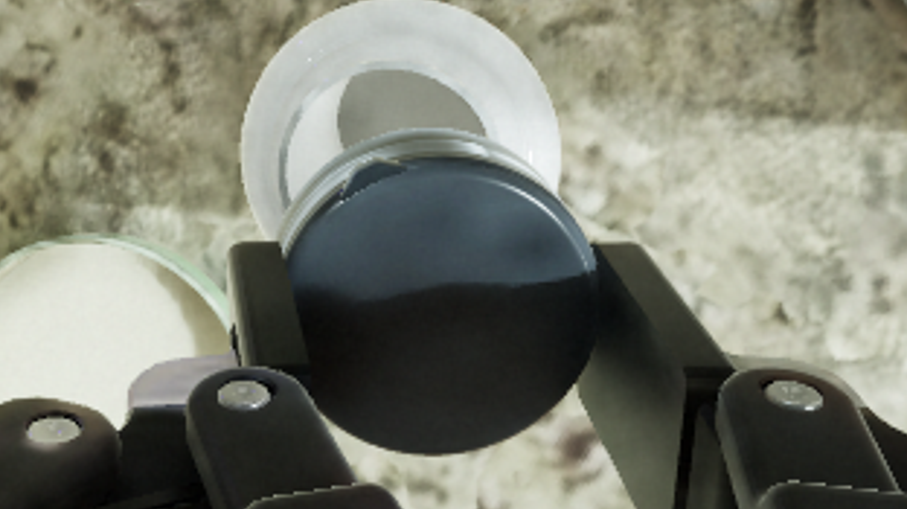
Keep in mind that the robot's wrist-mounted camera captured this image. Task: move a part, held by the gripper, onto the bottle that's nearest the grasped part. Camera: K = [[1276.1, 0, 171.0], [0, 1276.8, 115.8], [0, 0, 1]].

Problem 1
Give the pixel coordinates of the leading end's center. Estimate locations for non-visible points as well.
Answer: (421, 271)
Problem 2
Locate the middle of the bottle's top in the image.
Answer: (389, 172)
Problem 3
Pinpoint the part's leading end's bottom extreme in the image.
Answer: (414, 408)
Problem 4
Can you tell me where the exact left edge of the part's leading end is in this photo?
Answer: (269, 276)
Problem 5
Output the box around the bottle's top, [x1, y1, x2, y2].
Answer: [277, 60, 504, 282]
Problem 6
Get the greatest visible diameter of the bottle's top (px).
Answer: 228 px
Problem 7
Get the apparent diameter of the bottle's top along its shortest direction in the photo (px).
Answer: 221 px
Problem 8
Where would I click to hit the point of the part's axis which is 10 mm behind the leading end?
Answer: (434, 303)
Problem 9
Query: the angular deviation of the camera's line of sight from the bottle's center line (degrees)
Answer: 7°
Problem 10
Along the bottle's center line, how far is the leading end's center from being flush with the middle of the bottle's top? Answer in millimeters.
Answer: Can't tell exactly from nearly end-on: about 0 to 14 mm. A look from the side would settle it.
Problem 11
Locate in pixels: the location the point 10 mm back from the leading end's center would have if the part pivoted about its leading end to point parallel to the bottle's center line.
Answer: (419, 287)
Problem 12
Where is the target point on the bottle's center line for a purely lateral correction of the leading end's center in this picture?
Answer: (385, 181)
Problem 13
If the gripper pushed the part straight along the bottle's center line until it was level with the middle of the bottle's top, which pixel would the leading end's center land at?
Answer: (423, 257)
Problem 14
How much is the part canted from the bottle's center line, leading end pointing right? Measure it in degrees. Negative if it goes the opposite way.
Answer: -10
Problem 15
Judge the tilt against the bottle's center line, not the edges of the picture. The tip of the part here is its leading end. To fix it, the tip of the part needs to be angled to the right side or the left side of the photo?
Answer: It needs to be angled to the right side.
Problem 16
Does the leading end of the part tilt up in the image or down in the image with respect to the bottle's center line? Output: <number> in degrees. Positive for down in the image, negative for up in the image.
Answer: -12
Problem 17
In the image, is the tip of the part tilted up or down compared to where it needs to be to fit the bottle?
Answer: up
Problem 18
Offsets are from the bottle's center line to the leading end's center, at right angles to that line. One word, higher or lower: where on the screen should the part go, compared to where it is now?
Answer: higher
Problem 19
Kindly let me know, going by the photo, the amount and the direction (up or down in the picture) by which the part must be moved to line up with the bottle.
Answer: Up, 12.0 mm
